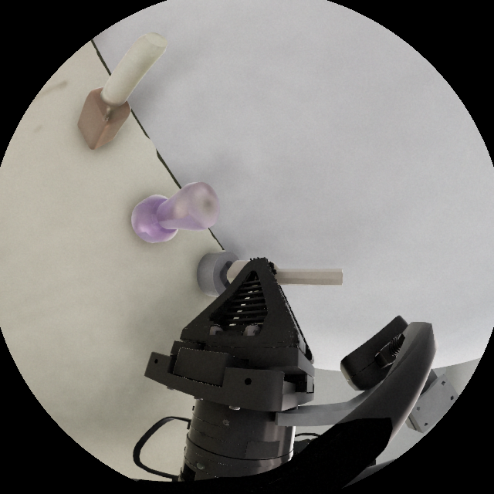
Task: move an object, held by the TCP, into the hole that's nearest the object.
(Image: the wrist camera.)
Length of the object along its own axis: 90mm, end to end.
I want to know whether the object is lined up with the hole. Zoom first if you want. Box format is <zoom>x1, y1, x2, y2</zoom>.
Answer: <zoom>210, 210, 350, 350</zoom>
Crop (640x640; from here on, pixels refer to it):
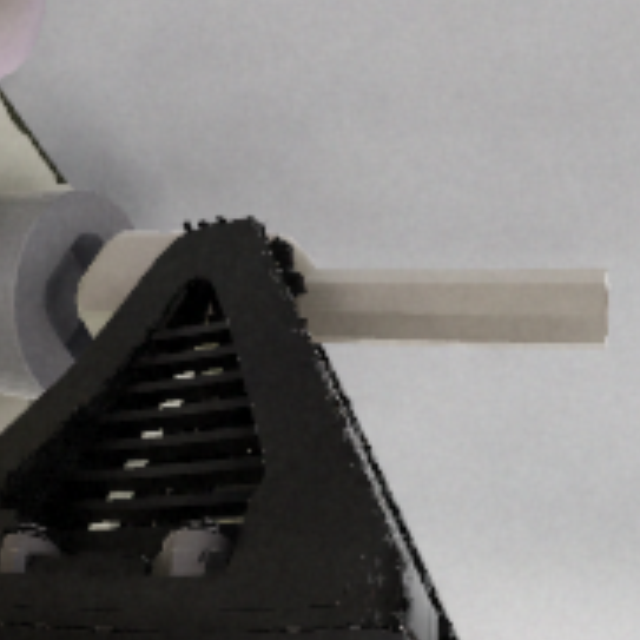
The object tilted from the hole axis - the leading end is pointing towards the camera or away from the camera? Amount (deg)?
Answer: 1° away
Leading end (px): (112, 297)
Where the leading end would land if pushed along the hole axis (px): (79, 295)
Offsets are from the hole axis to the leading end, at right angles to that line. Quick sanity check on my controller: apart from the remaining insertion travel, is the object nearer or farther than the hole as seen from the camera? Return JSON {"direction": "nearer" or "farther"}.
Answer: {"direction": "nearer"}
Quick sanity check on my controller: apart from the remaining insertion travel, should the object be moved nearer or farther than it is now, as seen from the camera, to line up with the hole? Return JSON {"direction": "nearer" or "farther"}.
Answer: {"direction": "farther"}
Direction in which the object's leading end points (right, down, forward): [-0.84, 0.05, 0.55]
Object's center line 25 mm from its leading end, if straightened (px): (226, 303)
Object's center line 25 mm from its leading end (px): (225, 303)
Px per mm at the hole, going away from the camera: 3.0
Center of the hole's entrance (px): (88, 298)
